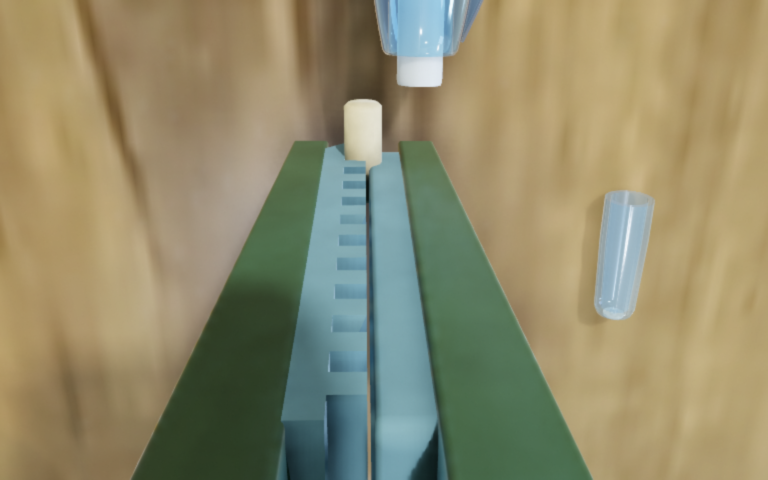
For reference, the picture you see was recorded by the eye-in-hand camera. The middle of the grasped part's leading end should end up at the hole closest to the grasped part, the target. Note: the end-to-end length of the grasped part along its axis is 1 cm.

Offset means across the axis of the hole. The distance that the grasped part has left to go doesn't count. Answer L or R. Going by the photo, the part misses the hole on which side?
L

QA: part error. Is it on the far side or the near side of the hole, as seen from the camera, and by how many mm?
Near side, 1.7 mm

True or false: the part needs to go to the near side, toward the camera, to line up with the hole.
False

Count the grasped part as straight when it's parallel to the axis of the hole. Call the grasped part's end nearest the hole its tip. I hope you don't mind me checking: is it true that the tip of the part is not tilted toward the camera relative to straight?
No

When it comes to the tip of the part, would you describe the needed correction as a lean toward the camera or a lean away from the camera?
Away

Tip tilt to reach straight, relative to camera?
6° away from the camera.
